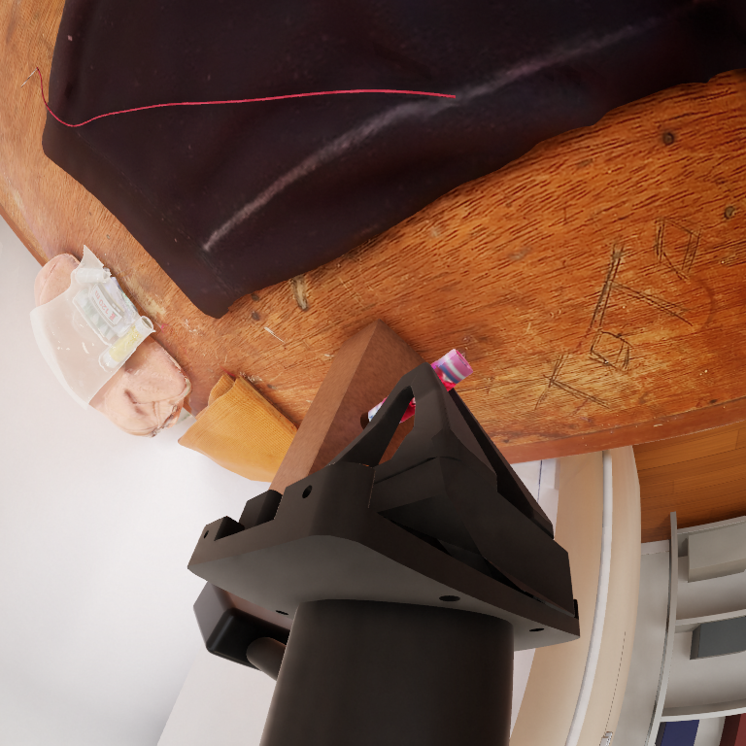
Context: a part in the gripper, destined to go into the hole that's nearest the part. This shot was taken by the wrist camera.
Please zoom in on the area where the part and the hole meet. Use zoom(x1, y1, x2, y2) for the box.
zoom(330, 330, 490, 490)
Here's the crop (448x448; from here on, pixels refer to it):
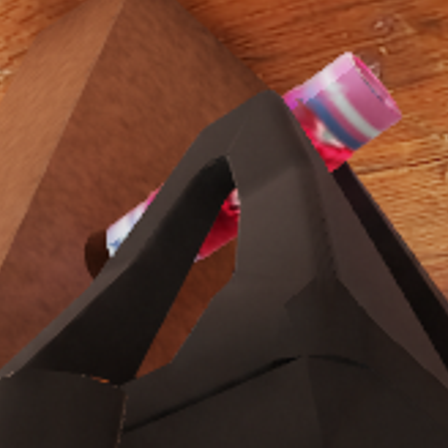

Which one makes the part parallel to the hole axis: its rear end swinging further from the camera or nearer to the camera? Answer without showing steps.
nearer

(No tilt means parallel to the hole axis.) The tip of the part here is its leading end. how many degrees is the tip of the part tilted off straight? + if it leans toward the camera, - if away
+16°

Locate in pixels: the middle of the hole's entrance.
(120, 265)

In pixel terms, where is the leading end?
(131, 257)

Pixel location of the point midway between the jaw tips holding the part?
(274, 144)

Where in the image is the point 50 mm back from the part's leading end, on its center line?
(376, 83)

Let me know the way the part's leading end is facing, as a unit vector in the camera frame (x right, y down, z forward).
[-0.70, 0.56, 0.44]

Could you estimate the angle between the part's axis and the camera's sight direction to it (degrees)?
60°

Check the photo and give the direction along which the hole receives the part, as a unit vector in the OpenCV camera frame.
[-0.63, 0.33, 0.71]

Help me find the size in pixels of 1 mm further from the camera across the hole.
4.5

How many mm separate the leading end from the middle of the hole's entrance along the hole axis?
4 mm

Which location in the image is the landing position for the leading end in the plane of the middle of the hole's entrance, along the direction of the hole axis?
(116, 263)
